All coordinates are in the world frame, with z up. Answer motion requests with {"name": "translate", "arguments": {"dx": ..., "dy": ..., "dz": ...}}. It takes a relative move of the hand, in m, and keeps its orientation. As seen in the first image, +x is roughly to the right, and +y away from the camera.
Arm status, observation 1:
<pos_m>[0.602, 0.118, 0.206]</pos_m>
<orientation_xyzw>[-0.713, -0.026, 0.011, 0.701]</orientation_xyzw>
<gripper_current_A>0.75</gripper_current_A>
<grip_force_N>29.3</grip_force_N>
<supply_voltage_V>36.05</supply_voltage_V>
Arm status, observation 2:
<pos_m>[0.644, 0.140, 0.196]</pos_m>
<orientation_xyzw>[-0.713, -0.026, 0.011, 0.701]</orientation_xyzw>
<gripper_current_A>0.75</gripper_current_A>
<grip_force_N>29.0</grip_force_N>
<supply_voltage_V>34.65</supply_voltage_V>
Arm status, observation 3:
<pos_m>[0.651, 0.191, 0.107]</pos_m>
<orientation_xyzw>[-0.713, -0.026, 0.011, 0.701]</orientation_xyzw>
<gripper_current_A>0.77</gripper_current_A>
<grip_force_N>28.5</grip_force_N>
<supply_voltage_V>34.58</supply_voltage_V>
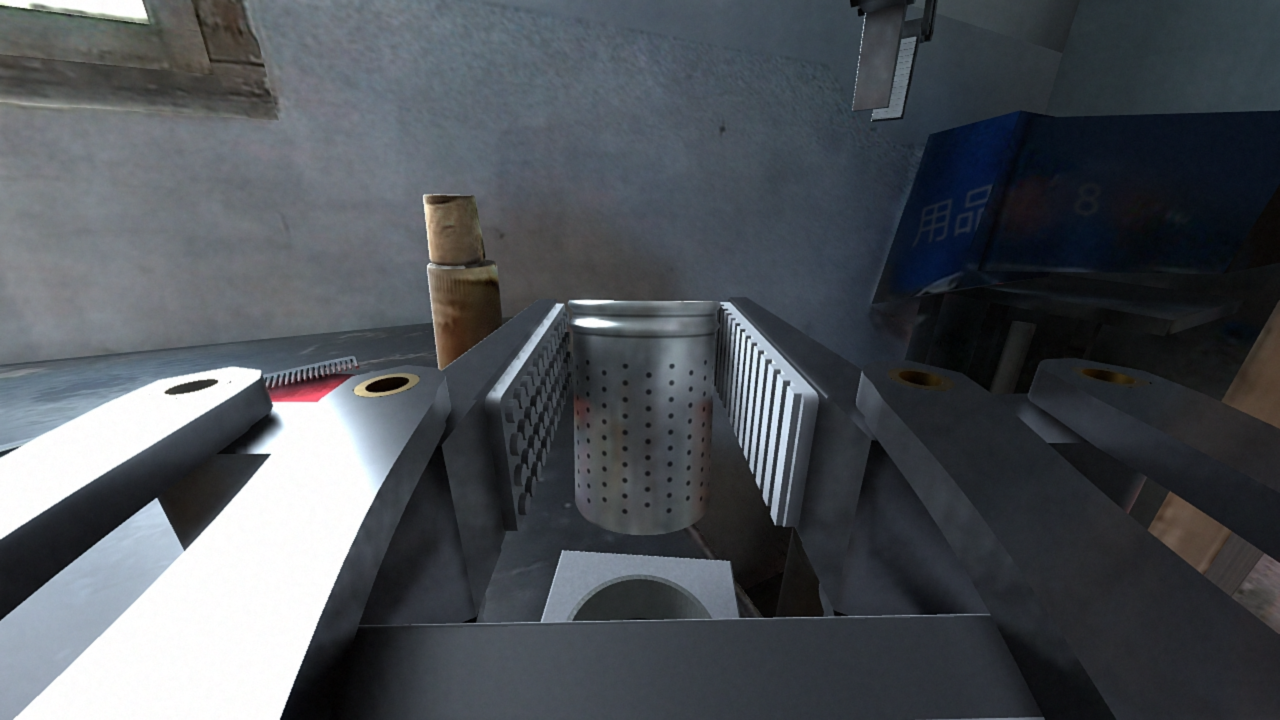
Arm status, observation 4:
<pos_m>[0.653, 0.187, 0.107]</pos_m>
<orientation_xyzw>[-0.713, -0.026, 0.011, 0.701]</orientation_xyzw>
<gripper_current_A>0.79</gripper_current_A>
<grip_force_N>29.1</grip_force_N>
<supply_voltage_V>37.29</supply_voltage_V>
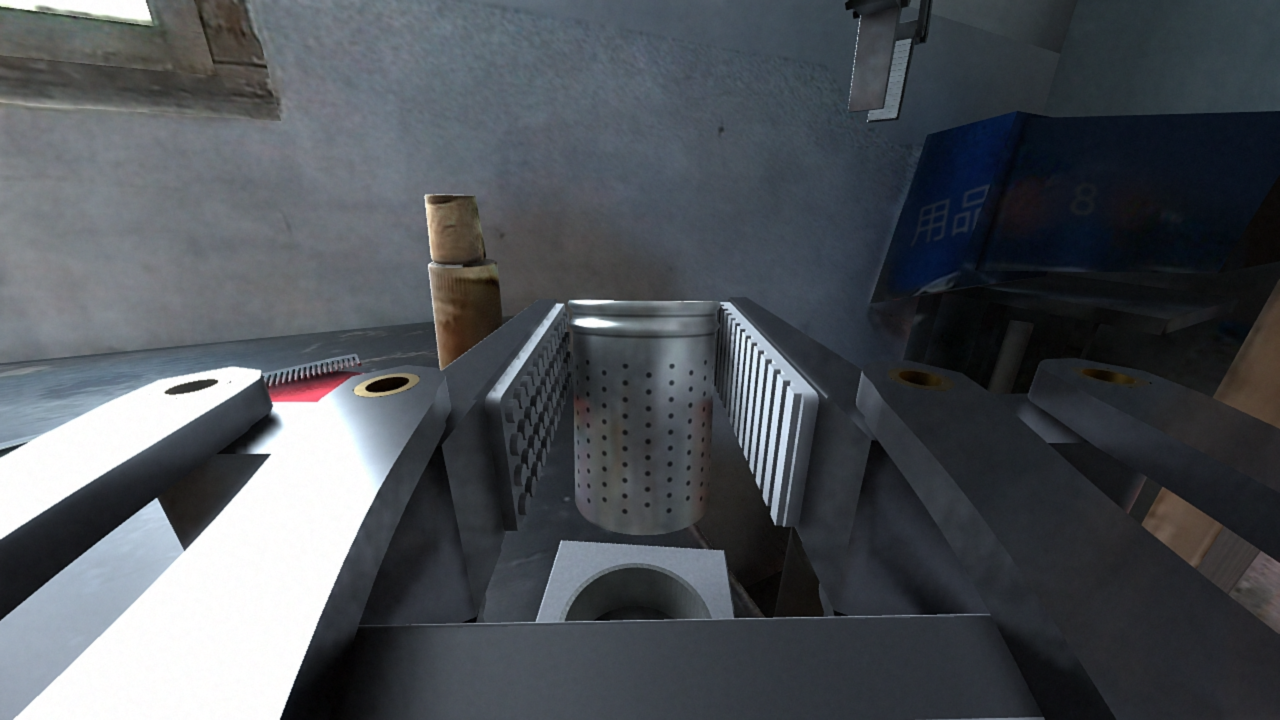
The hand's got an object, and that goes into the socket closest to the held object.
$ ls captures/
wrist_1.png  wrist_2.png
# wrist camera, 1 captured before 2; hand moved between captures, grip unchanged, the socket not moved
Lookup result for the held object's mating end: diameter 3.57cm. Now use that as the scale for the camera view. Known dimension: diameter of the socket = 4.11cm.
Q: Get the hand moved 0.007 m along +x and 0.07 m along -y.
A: {"name": "translate", "arguments": {"dx": 0.007, "dy": -0.070, "dz": 0.000}}

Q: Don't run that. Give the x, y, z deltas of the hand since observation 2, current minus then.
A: [0.009, 0.047, -0.089]

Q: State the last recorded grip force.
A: 29.1 N
